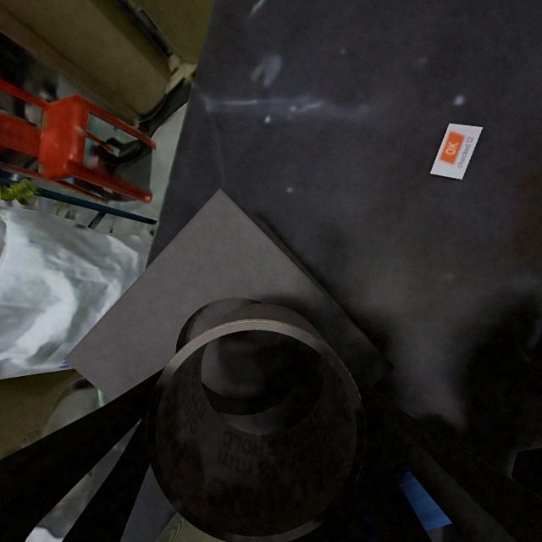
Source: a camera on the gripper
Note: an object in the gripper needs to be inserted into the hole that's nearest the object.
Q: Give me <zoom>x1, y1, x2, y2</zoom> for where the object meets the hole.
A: <zoom>110, 250, 380, 520</zoom>
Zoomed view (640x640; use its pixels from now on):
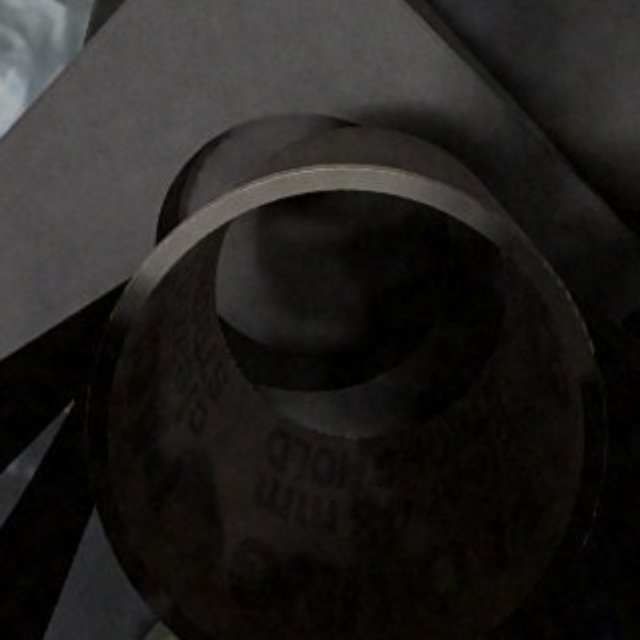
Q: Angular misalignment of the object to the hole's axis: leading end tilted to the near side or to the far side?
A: far side
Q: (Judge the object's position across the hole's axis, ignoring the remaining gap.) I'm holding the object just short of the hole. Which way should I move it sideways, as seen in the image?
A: Left.
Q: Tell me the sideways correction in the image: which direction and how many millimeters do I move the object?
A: Left, 17.2 mm
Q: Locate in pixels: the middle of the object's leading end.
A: (360, 288)
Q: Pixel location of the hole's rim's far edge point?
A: (273, 388)
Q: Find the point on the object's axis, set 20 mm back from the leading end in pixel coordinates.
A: (355, 331)
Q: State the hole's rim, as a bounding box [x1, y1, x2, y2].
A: [155, 112, 452, 392]
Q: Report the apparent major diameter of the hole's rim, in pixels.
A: 299
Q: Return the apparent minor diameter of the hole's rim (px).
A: 276
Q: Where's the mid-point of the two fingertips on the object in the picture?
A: (354, 300)
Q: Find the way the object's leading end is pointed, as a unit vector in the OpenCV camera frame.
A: [0.01, 0.04, 1.00]
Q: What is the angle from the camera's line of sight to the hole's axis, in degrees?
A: 33
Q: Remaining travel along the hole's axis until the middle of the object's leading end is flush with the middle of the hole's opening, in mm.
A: 10.1 mm
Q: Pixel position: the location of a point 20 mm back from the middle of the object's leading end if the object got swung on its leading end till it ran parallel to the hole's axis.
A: (353, 345)
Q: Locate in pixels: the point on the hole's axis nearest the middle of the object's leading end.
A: (295, 280)
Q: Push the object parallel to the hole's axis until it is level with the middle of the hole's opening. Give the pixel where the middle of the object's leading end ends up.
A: (363, 265)
